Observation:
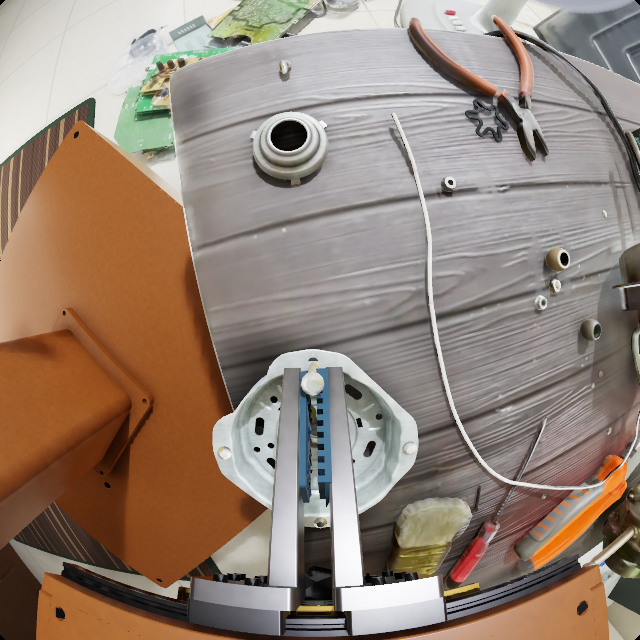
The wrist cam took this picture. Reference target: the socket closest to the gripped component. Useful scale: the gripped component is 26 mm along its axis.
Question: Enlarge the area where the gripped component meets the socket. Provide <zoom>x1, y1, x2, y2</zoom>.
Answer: <zoom>260, 320, 360, 420</zoom>
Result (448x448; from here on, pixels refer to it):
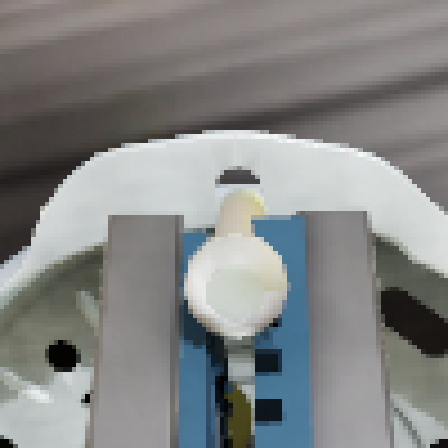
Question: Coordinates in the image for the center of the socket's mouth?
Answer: (237, 190)
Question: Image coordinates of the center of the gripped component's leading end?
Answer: (242, 209)
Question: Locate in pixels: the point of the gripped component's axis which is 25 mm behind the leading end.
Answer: (235, 288)
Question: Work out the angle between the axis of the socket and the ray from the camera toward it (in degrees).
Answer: 14 deg
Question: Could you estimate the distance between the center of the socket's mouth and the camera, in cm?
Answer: 13.6 cm
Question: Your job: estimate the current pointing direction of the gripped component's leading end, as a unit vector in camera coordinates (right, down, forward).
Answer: [0.00, -0.08, 1.00]
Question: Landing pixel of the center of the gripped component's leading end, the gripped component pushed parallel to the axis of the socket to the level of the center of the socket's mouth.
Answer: (242, 174)
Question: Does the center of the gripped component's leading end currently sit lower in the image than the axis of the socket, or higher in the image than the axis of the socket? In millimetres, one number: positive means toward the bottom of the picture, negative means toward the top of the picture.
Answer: -1.6
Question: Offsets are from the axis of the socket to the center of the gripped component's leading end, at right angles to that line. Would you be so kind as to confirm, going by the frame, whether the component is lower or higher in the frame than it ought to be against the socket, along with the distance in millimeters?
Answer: Higher, 1.6 mm
